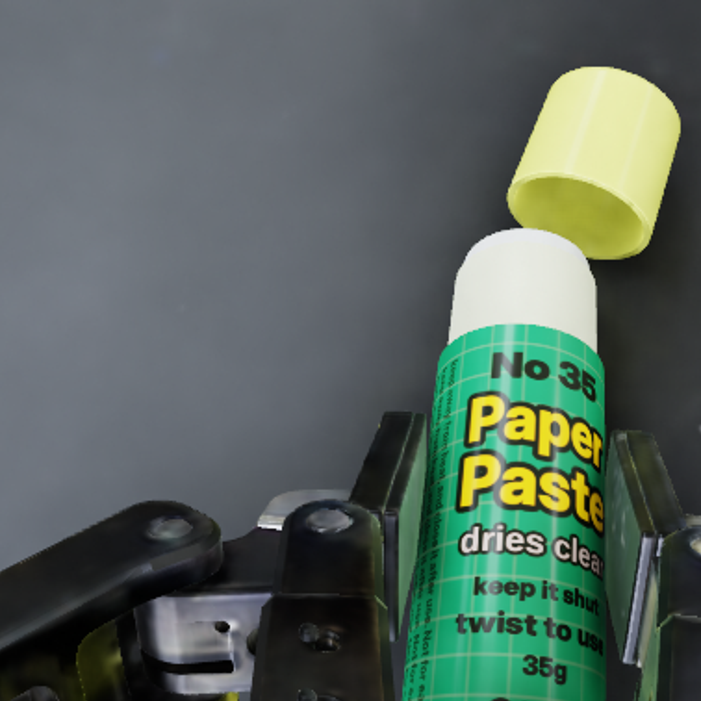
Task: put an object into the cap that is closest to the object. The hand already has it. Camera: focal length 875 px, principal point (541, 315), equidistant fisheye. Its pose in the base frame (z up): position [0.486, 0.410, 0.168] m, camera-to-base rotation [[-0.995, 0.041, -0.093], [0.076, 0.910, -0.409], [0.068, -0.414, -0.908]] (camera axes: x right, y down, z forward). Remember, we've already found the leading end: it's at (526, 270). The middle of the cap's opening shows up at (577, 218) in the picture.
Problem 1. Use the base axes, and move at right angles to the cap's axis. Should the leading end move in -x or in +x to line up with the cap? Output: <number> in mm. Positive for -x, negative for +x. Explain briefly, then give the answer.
Move right ≈ 6.2 mm, along [-0.92, 0.37, -0.09]
Move away from the camera ≈ -0.7 mm, along [0.08, -0.04, -1.00]
x: 6.2 × -0.92 + -0.7 × 0.08 = -5.8 mm
Answer: 5.8

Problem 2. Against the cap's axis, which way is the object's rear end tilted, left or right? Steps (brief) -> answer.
Leading end at (526, 270)
50 mm back along its center line: (514, 502)
If it were straight, that would be at (439, 509)
The difference has a component of 66.2 px right
At about 5.9 px/mm, that's 66.2 / 5.9 = 11.2 mm
Its rear end leans asin(11.2 / 50) = 13° that way, so its leading end points left
Answer: Right

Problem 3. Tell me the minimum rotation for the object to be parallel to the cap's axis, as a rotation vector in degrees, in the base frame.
[-13, 5, -14]

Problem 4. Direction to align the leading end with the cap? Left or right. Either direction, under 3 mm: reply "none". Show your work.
Leading end at (526, 270), cap at (577, 218)
Gap along the axis ≈ 14.6 mm
Pushed straight in, it lands at (548, 210)
Its miss has a component of 30.5 px left
Scale that way ≈ 4.92 px/mm
Offset = 30.5 / 4.92 = 6.2 mm
Answer: Right

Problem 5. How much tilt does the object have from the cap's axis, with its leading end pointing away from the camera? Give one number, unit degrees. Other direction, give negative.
15

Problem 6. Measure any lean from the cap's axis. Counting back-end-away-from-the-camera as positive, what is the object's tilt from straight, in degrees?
-15 degrees

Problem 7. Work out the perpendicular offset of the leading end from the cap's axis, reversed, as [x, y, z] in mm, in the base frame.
[-5.8, 2.3, 0.1]

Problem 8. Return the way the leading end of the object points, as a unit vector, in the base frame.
[-0.12, -0.96, -0.23]
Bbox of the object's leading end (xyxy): [463, 226, 589, 309]
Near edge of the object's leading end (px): (536, 227)
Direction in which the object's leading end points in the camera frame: [0.03, -0.79, 0.62]
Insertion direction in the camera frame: [0.30, -0.86, 0.41]
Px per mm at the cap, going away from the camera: 2.5
